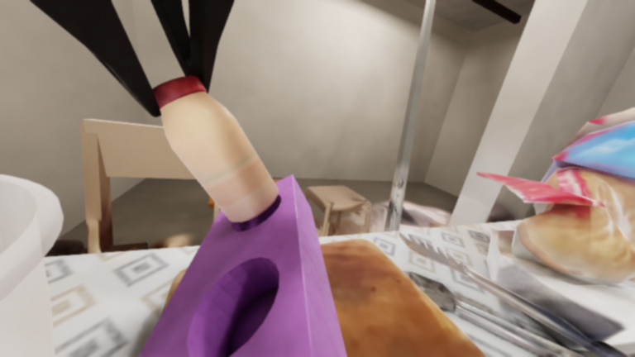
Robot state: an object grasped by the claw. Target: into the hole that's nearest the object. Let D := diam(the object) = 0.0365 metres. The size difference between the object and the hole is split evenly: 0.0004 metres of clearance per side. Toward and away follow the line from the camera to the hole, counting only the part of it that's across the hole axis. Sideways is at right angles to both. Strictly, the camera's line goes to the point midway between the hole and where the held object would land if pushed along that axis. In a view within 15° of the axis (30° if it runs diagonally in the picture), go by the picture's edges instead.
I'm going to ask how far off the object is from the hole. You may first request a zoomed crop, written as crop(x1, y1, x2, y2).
crop(150, 90, 350, 290)
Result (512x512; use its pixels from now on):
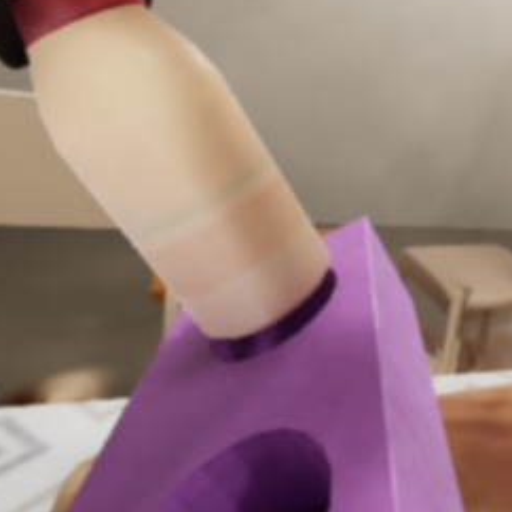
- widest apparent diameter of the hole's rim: 149 px
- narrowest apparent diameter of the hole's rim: 57 px
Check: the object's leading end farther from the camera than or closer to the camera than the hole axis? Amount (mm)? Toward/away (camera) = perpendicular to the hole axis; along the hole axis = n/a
0.1 mm farther
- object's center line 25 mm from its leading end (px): (218, 217)
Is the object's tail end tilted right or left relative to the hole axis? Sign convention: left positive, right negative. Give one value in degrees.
0
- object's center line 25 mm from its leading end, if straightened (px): (218, 217)
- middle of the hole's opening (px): (274, 309)
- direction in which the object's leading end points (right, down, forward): [0.40, 0.82, 0.40]
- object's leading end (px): (272, 295)
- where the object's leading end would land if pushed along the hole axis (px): (279, 305)
